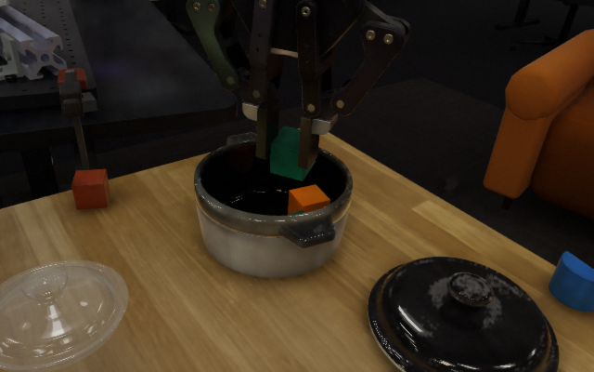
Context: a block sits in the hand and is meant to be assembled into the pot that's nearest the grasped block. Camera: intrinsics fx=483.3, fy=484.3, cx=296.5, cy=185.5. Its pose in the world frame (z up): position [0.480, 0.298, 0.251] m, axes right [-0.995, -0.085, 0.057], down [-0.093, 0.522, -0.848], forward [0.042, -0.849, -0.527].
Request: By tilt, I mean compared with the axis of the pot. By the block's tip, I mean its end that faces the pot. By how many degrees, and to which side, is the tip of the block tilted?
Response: 3° to the right
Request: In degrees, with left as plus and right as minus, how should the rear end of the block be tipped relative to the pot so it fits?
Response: -3°
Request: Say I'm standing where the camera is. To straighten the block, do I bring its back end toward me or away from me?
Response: Away
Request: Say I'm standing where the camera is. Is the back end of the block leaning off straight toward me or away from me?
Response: Toward
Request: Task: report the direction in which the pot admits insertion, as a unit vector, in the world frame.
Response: [0.00, 0.00, -1.00]
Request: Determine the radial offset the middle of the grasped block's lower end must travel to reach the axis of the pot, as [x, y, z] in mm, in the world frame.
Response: [15.6, -19.0, 0.0]
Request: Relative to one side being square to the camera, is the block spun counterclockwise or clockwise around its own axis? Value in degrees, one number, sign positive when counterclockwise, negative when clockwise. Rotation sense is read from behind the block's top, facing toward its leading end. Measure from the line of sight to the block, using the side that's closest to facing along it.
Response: -22
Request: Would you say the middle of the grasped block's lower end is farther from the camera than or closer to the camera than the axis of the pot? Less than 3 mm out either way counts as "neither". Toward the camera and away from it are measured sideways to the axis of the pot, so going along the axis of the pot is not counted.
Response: Closer
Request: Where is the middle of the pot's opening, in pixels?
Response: (274, 172)
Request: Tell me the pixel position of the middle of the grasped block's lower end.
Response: (293, 167)
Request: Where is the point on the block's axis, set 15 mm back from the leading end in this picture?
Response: (293, 150)
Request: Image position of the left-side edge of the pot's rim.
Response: (201, 169)
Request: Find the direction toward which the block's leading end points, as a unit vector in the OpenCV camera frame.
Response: [-0.01, 0.77, 0.63]
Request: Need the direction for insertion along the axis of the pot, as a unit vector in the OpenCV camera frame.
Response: [-0.06, 0.85, 0.53]
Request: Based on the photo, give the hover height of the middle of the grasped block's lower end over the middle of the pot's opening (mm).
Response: 17.3
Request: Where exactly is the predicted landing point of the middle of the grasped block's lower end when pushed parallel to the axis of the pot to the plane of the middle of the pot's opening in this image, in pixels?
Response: (291, 187)
